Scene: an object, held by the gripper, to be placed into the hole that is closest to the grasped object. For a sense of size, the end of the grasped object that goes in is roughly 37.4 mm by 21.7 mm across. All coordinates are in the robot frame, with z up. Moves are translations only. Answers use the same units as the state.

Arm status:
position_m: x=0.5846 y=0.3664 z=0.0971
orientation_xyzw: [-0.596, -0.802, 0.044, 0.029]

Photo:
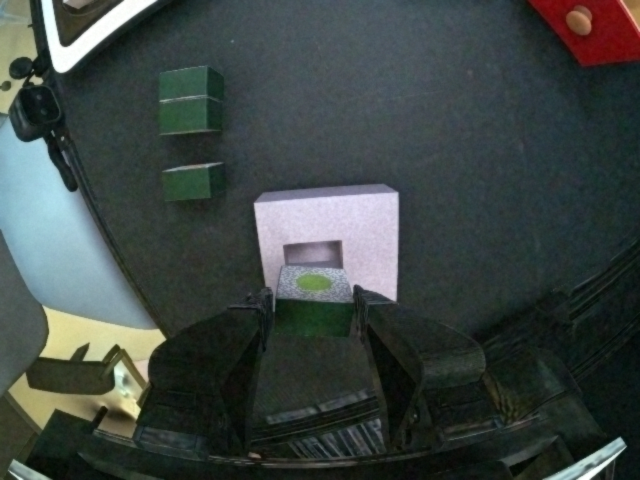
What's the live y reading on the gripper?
0.3664 m
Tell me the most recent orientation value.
[-0.596, -0.802, 0.044, 0.029]
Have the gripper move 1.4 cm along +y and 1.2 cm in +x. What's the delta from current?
x=0.0120 y=0.0140 z=0.0000
